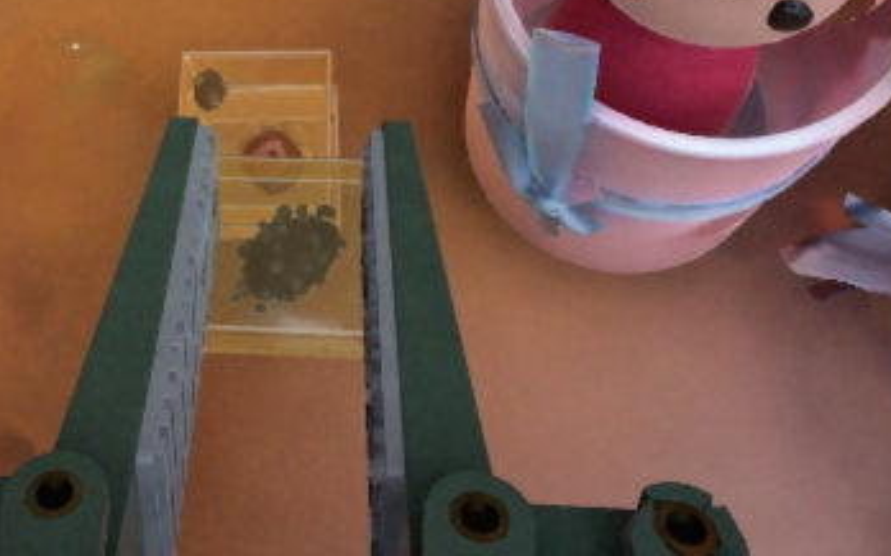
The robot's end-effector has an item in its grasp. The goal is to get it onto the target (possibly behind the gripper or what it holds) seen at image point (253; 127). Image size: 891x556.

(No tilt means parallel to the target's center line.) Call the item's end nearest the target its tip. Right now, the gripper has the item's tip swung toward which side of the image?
Left
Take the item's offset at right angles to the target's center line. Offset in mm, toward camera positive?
27 mm
